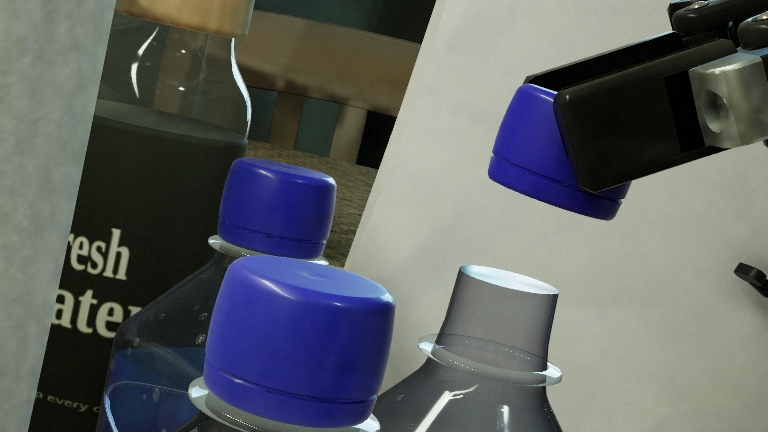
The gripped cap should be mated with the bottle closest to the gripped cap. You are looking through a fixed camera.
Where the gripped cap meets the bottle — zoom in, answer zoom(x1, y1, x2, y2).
zoom(420, 30, 690, 300)
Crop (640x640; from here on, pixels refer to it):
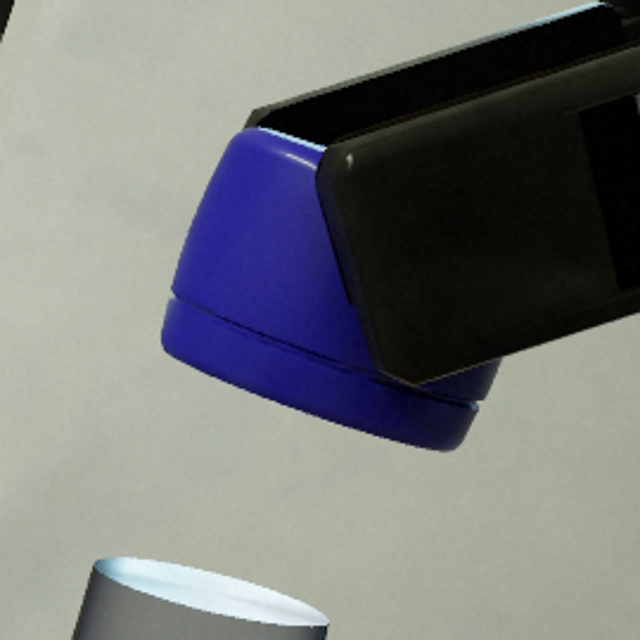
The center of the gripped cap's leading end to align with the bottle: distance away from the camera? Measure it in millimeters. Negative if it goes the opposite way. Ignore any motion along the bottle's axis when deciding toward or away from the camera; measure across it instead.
6.9
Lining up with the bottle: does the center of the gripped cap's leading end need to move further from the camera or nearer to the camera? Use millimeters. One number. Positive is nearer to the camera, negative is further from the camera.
-6.9
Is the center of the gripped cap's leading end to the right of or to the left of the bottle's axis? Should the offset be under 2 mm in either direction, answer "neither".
Right
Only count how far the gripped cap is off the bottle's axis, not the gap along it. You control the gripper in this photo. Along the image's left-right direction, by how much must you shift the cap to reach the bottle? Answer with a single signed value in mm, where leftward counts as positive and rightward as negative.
+4.4 mm
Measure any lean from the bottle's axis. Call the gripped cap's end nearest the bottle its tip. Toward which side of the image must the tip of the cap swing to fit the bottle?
Right
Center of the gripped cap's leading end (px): [307, 398]
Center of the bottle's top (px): [211, 590]
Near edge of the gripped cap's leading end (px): [304, 413]
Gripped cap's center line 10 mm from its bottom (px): [344, 295]
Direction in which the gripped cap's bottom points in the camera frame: [-0.32, 0.94, 0.14]
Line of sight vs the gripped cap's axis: 84.9°
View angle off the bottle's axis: 81.1°
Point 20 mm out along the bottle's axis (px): [261, 385]
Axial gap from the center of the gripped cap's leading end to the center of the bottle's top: 20.4 mm
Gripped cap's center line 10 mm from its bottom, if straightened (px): [333, 292]
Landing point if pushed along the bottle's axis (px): [254, 613]
